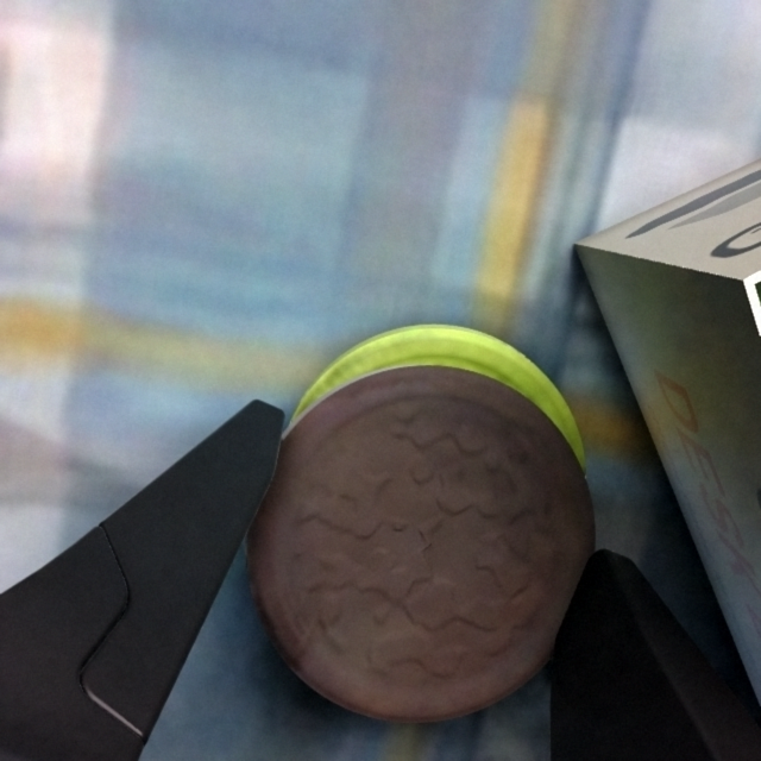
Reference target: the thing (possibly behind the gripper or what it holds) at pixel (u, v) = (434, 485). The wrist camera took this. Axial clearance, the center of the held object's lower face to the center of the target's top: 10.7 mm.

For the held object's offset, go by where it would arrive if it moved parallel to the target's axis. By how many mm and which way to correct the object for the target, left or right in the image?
3.6 mm right
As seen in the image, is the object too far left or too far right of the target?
Too far left
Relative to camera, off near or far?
Far
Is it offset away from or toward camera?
Away
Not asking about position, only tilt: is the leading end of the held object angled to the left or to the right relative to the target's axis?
left
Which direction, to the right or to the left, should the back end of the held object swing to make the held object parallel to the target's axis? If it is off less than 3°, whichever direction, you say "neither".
left
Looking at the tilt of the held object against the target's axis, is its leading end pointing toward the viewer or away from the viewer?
away
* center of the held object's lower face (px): x=417, y=535
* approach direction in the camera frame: [-0.01, -0.21, 0.98]
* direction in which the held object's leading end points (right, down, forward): [-0.19, -0.03, 0.98]
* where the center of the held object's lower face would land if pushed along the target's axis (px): x=413, y=505
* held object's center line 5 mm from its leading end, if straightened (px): x=419, y=550
